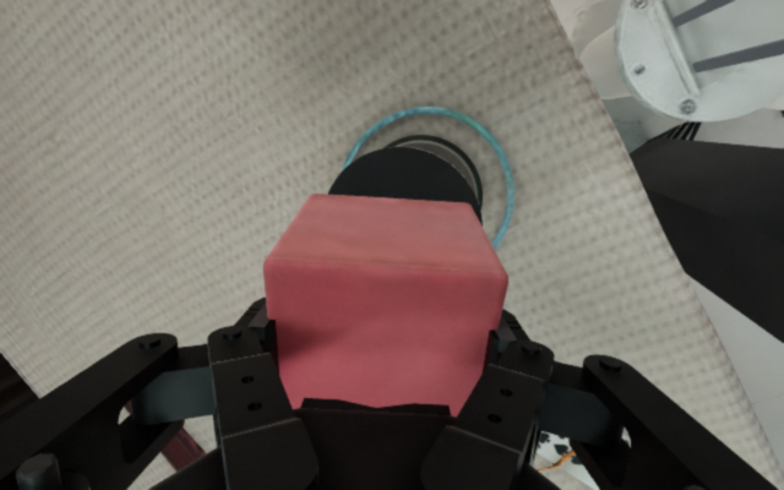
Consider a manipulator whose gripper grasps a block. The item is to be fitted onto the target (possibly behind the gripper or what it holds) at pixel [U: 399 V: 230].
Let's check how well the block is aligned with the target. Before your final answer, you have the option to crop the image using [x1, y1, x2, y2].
[260, 100, 640, 480]
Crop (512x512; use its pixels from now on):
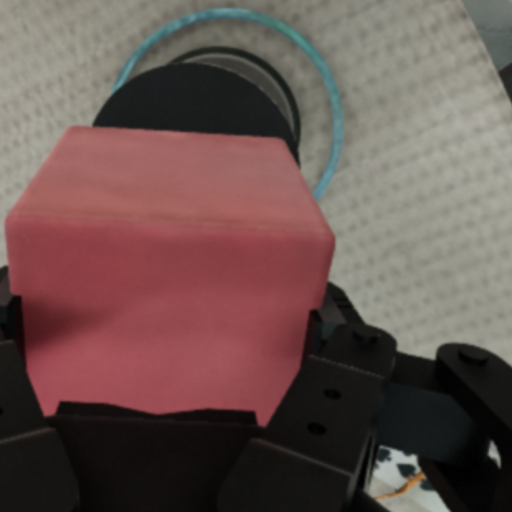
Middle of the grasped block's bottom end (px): (167, 227)
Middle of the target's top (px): (188, 175)
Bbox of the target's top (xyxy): [84, 62, 301, 276]
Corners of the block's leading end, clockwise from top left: (68, 118), (285, 138), (254, 320), (66, 305)
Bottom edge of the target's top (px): (187, 276)
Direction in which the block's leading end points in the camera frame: [0.01, -0.39, 0.92]
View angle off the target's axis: 18 degrees
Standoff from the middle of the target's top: 29.1 mm
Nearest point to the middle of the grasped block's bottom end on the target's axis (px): (174, 197)
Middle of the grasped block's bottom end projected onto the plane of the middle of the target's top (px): (182, 201)
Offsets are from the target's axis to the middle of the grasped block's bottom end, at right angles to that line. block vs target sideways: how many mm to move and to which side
2.1 mm, right
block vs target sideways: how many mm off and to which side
2.1 mm, left
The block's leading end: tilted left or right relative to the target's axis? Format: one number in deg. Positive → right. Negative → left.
-10
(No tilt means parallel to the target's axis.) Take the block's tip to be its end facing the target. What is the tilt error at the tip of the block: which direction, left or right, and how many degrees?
Left, 10°
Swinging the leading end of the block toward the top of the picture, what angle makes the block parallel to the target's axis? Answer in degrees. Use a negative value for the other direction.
-6
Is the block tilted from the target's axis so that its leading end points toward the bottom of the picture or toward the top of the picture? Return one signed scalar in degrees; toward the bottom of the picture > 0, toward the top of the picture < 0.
-6
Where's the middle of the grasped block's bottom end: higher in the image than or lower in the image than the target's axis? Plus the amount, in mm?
10.8 mm lower
